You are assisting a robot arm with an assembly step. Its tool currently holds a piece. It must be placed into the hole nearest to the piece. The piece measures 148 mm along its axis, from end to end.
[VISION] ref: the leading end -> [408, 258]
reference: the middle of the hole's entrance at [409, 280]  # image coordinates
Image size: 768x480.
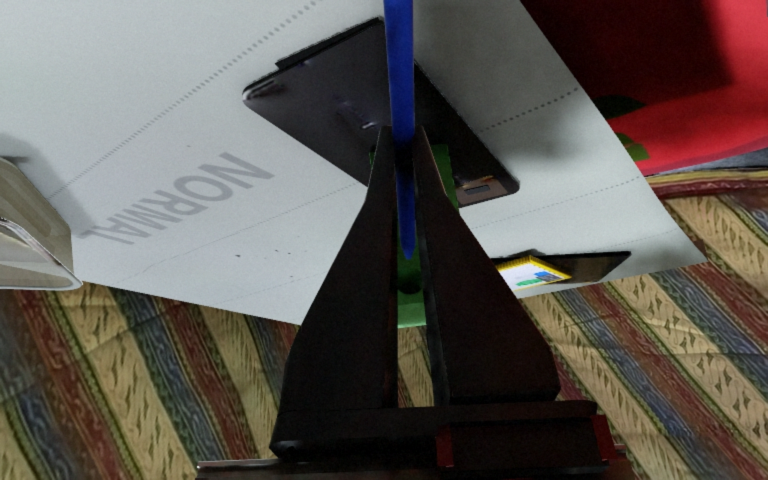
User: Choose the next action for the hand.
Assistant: Tilt the piece's tail end 8 degrees towards the camera, pivoting on its leading end. Shift the piece 8.4 mm towards the camera. Then push it straight in.
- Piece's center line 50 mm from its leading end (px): [405, 187]
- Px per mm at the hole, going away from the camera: 2.4
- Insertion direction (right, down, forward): [0.04, 0.36, 0.93]
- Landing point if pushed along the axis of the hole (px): [408, 261]
